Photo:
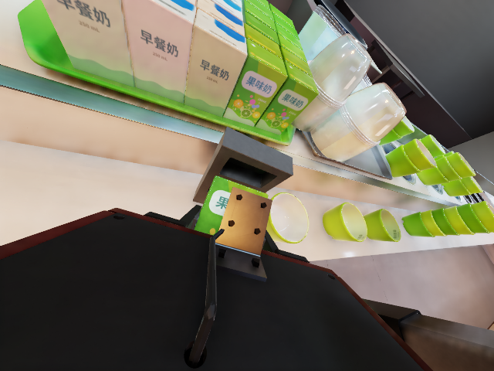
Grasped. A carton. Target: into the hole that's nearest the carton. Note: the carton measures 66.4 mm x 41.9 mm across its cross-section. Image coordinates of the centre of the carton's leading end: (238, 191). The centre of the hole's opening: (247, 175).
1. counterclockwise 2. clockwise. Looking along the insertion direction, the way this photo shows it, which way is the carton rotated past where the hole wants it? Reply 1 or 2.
1
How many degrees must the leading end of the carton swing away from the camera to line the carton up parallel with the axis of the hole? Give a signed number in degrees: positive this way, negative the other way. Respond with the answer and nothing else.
-1
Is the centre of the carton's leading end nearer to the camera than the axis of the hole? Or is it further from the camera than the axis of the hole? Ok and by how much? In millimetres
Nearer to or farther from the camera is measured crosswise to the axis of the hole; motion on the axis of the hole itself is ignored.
Can't tell exactly from this view: probably between 1 mm nearer and 9 mm further. A closer look or another angle would help.
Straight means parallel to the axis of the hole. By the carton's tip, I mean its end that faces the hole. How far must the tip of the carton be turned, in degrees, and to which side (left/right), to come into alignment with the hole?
7 degrees, left
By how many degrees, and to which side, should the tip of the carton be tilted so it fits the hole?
7° to the left
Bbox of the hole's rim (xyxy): [218, 156, 278, 188]
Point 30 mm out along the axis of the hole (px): (244, 195)
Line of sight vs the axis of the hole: 58°
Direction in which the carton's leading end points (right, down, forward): [0.23, -0.84, 0.49]
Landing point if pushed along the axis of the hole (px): (241, 174)
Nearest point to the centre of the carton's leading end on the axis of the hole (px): (245, 192)
